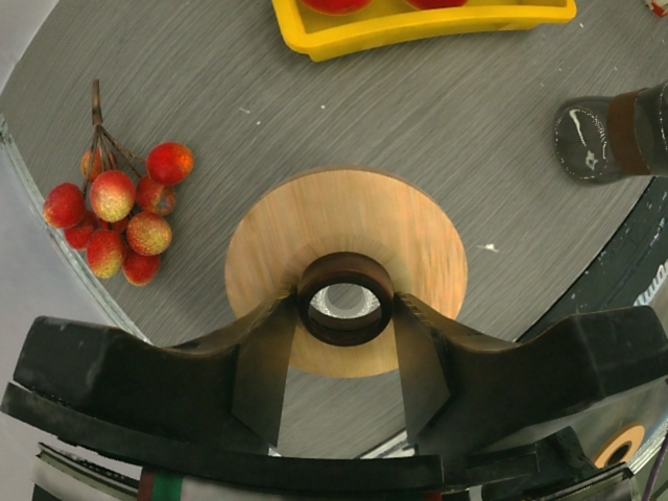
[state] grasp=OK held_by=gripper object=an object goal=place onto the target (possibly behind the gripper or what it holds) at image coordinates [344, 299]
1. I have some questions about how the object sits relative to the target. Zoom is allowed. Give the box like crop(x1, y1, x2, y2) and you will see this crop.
crop(130, 70, 470, 410)
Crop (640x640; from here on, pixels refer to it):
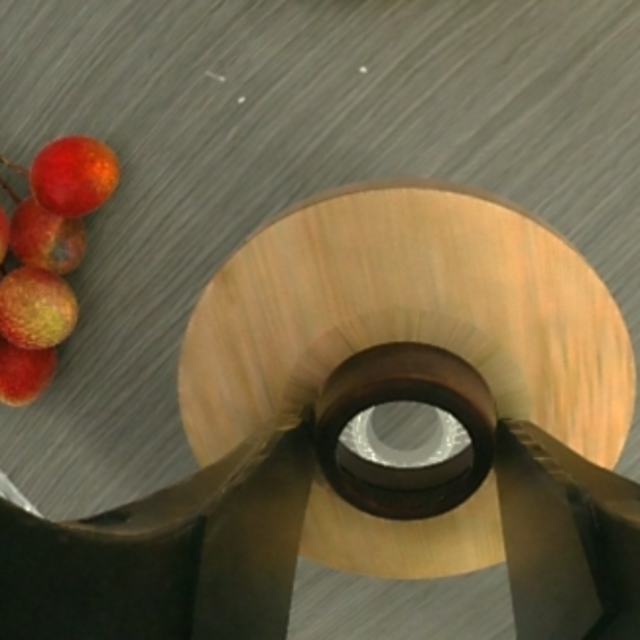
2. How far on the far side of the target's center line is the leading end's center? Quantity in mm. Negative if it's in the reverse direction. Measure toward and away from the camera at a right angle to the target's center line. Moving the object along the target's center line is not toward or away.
-19
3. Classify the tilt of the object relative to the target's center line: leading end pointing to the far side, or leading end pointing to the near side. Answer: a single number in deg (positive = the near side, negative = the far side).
15
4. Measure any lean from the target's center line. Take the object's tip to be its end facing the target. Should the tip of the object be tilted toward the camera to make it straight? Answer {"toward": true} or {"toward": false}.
{"toward": false}
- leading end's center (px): (406, 398)
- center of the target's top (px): (404, 431)
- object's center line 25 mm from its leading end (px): (404, 453)
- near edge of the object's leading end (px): (412, 176)
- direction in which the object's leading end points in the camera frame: [0.05, -0.44, 0.90]
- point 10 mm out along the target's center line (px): (404, 442)
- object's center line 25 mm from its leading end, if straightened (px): (405, 429)
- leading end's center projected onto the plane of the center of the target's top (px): (406, 375)
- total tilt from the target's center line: 15 deg
